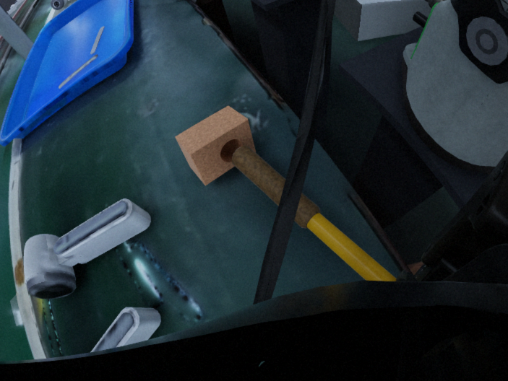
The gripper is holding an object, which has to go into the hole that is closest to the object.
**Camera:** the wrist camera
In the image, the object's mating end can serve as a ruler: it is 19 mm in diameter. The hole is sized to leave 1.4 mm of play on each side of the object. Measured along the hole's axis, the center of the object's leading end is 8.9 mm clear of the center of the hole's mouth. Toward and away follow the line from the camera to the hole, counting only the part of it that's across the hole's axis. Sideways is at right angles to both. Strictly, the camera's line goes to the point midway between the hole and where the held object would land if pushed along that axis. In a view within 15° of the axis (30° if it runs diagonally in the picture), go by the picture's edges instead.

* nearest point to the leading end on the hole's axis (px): (237, 156)
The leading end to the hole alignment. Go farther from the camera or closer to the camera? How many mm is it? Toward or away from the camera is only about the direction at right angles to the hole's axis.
closer, 0.5 mm
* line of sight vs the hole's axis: 45 degrees
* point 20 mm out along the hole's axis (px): (245, 163)
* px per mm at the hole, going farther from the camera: 0.8
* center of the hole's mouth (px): (231, 150)
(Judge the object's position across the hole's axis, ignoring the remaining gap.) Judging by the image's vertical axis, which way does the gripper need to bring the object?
Down
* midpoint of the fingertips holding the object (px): (402, 296)
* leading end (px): (239, 154)
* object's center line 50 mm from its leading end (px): (280, 190)
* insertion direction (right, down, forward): [-0.61, -0.51, 0.61]
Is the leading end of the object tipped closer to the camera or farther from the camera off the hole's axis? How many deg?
closer, 1 degree
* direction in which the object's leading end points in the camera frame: [-0.62, -0.52, 0.59]
